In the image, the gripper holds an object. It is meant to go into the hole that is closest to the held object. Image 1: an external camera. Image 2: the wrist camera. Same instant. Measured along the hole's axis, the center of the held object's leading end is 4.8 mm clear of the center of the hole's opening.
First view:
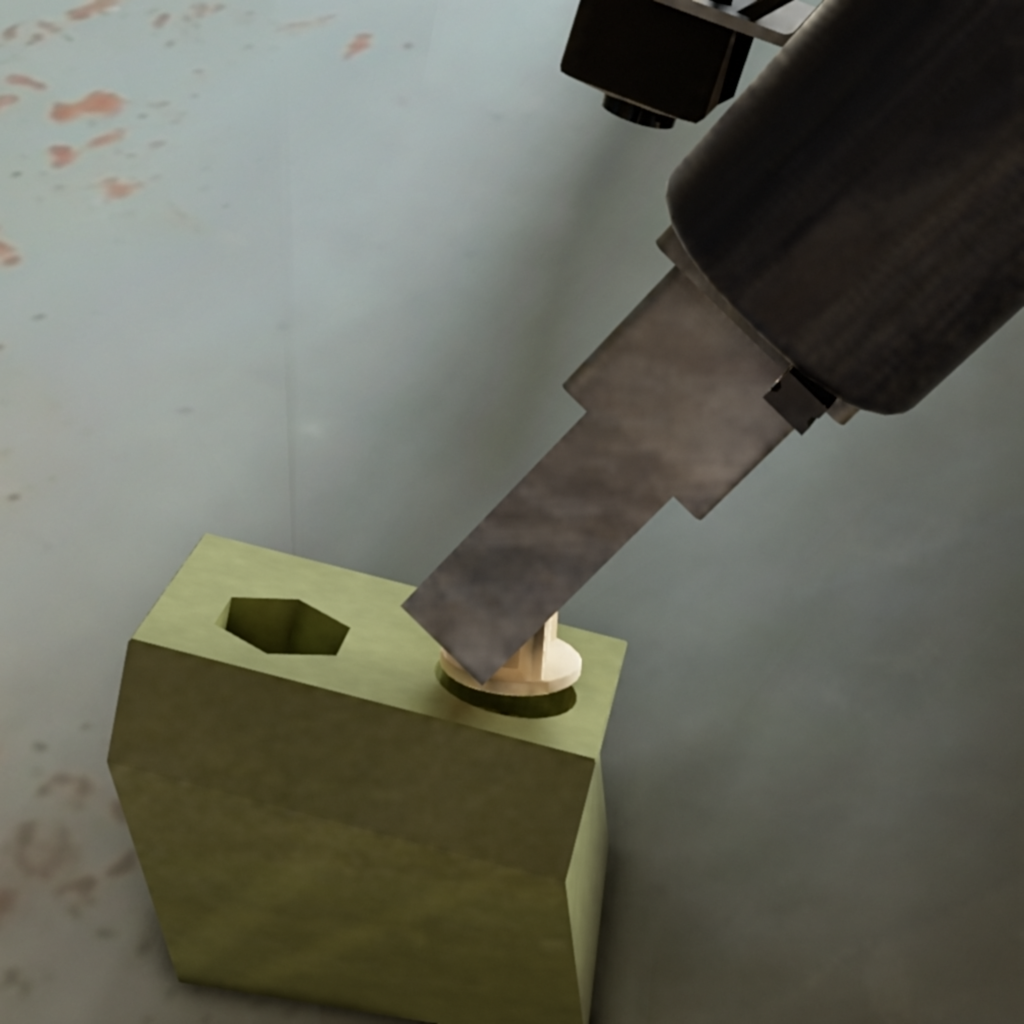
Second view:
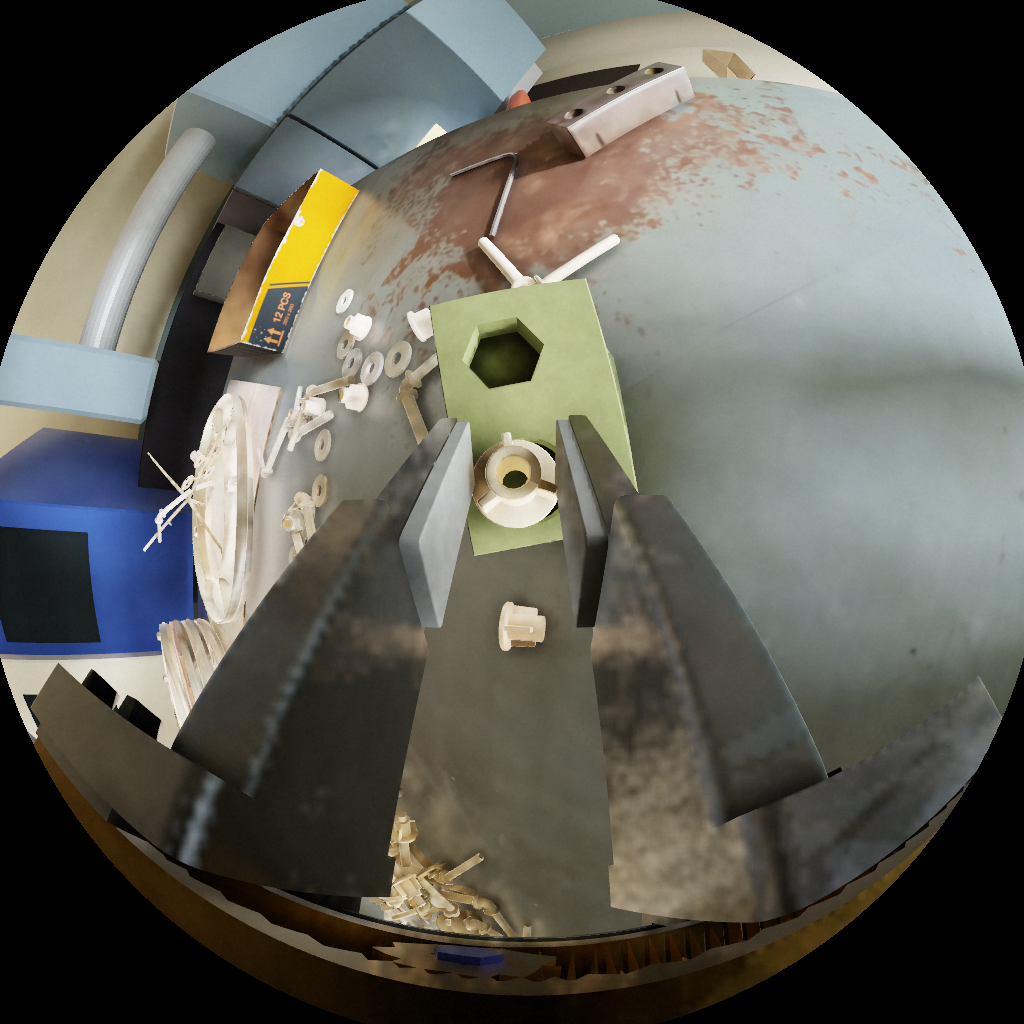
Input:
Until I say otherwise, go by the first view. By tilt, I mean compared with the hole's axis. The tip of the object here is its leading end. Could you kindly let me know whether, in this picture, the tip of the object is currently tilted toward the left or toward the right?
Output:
The tip is tilted toward the right.

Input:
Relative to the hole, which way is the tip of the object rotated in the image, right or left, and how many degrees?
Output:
Right, 7 degrees

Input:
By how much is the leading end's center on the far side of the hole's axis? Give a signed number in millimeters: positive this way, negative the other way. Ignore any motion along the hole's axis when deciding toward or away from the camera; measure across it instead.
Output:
-3.8

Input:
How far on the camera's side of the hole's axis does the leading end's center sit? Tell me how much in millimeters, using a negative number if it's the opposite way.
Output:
3.8

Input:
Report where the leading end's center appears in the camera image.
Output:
(509, 667)

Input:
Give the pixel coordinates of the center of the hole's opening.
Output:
(505, 683)

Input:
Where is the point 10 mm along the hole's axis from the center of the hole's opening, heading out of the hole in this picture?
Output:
(518, 631)

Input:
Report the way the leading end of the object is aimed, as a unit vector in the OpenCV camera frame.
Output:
[-0.08, 0.94, 0.34]

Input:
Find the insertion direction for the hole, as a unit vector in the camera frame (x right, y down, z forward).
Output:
[-0.21, 0.91, 0.36]

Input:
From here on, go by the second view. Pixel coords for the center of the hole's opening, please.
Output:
(529, 481)

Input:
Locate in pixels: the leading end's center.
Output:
(515, 484)

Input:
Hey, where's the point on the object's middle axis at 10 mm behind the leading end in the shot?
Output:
(514, 478)

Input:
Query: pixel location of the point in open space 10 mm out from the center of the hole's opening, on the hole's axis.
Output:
(529, 480)

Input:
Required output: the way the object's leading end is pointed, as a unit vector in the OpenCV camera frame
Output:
[0.04, 0.07, 1.00]

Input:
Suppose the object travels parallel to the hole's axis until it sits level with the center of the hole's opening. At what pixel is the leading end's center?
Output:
(516, 484)

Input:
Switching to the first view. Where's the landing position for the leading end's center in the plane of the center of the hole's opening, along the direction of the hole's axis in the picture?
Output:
(503, 692)

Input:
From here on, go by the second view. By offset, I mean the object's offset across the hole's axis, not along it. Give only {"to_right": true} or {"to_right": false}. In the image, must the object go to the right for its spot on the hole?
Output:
{"to_right": true}

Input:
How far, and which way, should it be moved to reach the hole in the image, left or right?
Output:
3.7 mm right
